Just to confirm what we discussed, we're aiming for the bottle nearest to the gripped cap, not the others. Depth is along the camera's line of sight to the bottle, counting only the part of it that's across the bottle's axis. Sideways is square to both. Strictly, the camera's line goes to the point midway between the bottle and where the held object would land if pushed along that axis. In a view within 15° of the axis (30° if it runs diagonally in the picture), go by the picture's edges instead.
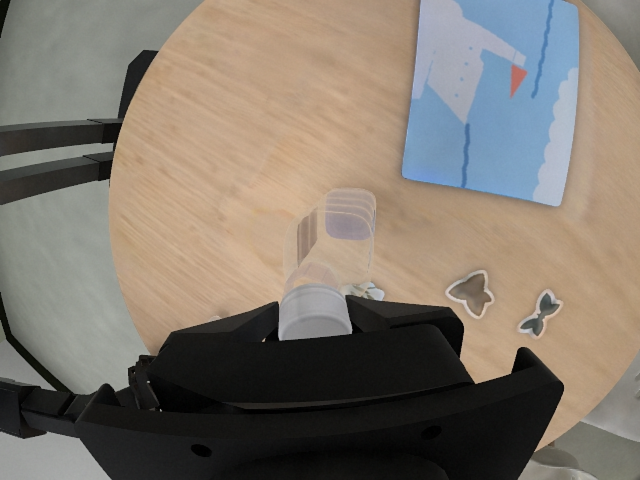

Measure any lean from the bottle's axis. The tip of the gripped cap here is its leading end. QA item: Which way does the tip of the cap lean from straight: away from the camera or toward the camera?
The tip leans 8° toward the camera.

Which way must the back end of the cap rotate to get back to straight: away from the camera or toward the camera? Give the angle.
Toward the camera, 8°

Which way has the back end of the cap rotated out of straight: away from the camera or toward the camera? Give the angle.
Away from the camera, 8°

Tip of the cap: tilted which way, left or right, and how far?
21° to the left

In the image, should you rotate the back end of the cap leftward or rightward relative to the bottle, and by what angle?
Leftward, 21°

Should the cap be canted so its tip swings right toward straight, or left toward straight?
Right

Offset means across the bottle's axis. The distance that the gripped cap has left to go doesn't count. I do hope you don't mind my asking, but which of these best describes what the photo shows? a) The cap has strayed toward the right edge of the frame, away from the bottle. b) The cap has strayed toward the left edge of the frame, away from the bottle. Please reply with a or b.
a

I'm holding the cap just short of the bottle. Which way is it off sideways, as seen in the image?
Right.
